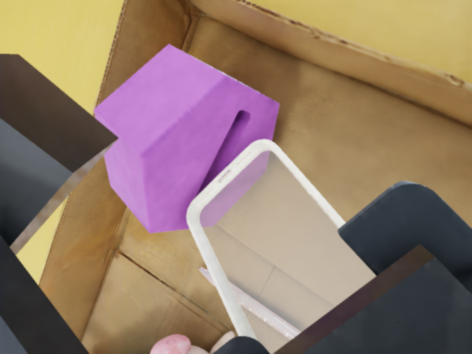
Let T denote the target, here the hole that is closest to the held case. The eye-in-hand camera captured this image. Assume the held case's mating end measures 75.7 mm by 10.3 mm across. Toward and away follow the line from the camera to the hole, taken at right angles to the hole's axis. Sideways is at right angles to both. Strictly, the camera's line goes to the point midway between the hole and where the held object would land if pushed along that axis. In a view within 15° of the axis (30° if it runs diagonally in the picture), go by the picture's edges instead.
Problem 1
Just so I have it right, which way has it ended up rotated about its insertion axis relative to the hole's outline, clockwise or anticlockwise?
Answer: Clockwise
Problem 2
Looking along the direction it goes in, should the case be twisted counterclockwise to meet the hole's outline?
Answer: Yes.
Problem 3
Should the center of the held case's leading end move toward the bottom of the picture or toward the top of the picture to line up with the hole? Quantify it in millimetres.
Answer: Up, 2.4 mm
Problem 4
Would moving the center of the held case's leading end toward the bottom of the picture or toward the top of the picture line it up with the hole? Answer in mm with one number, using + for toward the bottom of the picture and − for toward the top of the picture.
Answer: -2.4
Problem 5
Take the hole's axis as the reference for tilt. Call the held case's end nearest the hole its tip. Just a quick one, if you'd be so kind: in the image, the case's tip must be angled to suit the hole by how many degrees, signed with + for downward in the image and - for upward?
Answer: +14°
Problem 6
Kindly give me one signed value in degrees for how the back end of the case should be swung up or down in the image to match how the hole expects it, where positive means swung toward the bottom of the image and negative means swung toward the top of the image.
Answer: -14°
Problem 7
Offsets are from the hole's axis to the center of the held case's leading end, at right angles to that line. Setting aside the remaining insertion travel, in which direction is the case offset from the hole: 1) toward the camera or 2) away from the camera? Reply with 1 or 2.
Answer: 1
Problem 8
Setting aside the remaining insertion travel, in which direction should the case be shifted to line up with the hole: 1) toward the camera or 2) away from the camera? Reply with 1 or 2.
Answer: 2
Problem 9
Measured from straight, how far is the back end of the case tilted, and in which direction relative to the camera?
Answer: 6°, toward the camera
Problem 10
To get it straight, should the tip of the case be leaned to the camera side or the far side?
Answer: Lean it 6° to the camera side.
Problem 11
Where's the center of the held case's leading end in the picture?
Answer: [223, 174]
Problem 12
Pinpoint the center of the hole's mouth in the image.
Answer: [218, 165]
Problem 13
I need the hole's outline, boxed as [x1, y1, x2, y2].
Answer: [188, 110, 249, 214]
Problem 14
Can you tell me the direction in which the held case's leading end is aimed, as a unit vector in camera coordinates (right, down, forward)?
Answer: [-0.45, -0.66, 0.60]
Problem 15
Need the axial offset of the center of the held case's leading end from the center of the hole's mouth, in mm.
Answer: 9.3 mm
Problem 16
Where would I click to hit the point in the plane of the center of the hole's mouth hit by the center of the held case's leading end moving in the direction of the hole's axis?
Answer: [214, 166]
